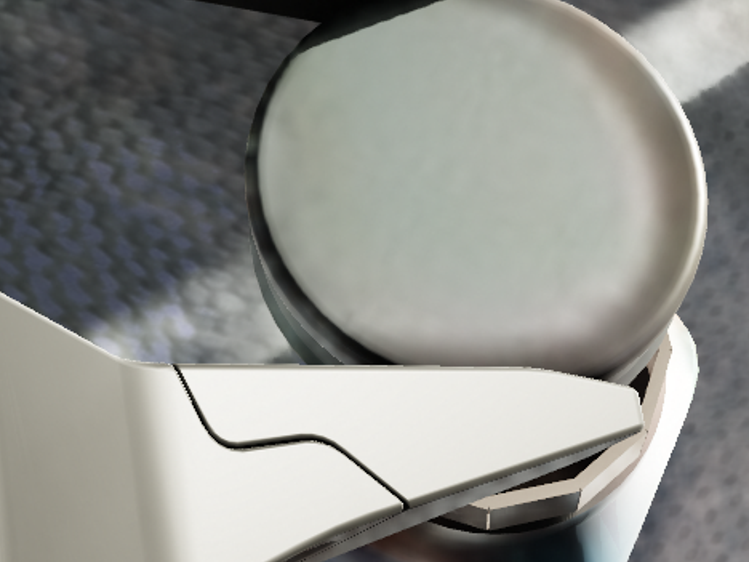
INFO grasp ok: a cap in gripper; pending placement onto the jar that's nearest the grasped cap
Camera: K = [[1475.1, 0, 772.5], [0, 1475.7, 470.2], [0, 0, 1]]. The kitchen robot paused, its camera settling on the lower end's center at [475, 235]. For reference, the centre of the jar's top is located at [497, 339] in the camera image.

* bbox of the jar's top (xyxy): [315, 181, 670, 507]
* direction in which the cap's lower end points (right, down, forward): [-0.27, 0.25, 0.93]
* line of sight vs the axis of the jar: 21°
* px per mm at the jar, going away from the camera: 9.1
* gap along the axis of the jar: 8 mm
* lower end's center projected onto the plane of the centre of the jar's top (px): [475, 269]
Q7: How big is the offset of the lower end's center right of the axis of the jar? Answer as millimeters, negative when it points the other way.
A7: -2
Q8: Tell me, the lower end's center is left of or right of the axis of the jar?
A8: left
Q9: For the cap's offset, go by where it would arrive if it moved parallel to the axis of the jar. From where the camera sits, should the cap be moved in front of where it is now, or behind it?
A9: in front
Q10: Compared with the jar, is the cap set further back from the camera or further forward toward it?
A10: Further back
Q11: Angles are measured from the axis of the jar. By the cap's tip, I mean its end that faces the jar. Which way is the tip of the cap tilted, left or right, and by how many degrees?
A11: Left, 5 degrees
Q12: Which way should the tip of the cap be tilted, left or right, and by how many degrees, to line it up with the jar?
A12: Right, 5 degrees
